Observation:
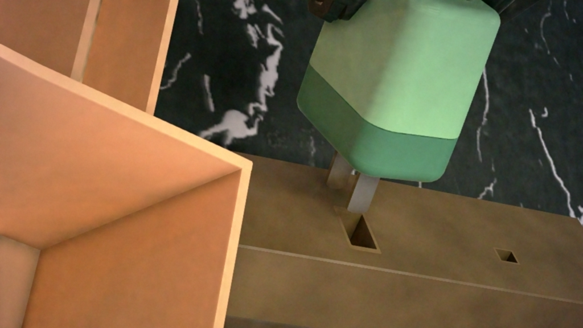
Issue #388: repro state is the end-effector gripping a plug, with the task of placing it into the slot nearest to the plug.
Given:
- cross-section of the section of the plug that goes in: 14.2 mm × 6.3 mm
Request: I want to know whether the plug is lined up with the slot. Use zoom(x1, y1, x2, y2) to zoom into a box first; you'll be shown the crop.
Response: zoom(240, 10, 510, 280)
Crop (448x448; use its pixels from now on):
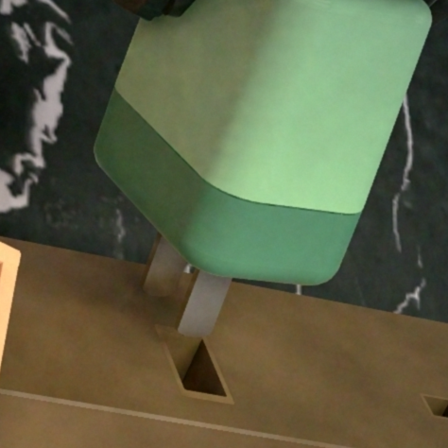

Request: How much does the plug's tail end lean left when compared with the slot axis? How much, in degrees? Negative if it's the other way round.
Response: +4

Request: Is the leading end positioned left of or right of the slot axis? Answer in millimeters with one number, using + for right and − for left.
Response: -6.1

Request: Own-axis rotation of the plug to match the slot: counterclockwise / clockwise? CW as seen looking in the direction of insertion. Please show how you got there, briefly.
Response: Across its leading end, its midline runs from (155, 313) to (189, 316)
Matched to the slot, that would run from (153, 311) to (190, 318)
So it's rolled about 10° counterclockwise
Answer: clockwise

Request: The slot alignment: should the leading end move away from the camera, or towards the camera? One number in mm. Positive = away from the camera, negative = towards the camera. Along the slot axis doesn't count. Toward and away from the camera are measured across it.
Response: -4.0

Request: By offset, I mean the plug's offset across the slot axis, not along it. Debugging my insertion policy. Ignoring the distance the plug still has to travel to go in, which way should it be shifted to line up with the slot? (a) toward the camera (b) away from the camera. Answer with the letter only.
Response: a

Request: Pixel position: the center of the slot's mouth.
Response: (193, 363)

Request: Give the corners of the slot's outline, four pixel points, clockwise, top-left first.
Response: (161, 330), (202, 338), (227, 397), (184, 389)

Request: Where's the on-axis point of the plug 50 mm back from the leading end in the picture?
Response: (283, 17)

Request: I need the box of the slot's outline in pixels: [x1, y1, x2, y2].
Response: [161, 330, 227, 397]

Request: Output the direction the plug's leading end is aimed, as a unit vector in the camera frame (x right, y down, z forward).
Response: [-0.31, 0.88, 0.37]

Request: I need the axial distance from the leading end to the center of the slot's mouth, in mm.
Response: 4.0 mm

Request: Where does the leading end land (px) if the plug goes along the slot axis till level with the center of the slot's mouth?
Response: (163, 335)
